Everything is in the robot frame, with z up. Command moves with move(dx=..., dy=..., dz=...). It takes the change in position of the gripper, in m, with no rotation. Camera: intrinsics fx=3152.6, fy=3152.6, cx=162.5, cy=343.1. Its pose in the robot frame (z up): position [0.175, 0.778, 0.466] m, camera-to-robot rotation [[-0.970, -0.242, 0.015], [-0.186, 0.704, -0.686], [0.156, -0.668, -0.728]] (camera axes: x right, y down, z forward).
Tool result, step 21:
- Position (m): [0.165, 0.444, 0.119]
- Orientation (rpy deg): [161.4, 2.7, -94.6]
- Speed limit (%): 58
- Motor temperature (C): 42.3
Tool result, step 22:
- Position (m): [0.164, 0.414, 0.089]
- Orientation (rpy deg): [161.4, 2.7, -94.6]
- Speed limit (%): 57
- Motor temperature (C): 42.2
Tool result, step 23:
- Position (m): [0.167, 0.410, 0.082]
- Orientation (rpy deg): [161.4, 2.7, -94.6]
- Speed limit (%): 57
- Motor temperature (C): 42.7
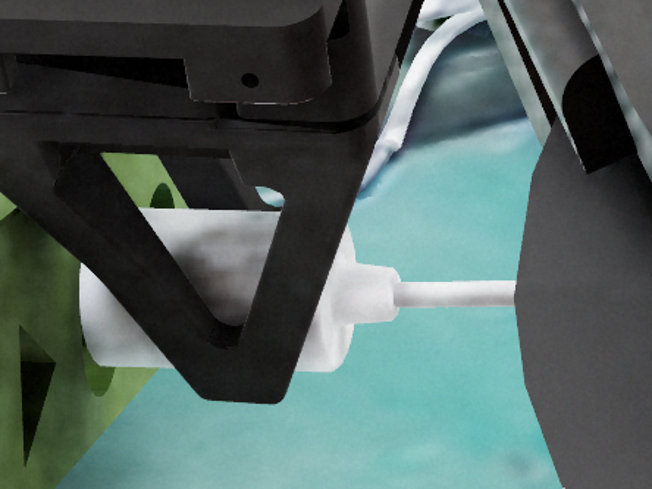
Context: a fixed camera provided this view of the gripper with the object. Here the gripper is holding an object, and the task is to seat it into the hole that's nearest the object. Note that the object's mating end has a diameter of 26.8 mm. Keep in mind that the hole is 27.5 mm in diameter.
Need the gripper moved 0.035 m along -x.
move(dx=-0.035, dy=0.000, dz=0.000)
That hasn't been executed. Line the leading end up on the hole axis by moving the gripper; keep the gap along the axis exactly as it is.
move(dx=-0.002, dy=-0.001, dz=-0.008)
